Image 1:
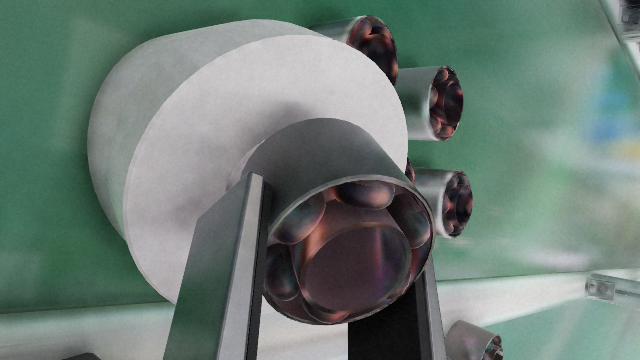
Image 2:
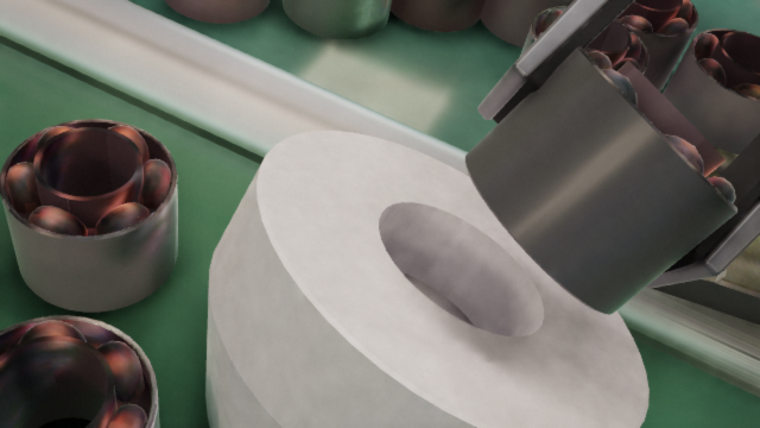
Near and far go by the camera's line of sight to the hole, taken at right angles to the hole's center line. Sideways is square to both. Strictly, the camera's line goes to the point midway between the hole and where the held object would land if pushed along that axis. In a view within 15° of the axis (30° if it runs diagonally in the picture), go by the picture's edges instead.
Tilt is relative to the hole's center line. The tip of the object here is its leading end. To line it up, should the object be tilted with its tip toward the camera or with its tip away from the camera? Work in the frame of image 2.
Tilt it 9° with its tip away from the camera.
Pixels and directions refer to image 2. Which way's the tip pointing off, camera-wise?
Toward the camera.
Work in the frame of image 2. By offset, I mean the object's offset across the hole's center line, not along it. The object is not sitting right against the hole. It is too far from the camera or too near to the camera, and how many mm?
Too near to the camera, by 10.6 mm.
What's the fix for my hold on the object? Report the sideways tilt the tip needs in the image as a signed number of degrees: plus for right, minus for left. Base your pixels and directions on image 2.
11°
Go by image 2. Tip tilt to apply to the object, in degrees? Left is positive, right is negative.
-11°
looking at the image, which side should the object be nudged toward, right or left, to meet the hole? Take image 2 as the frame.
left
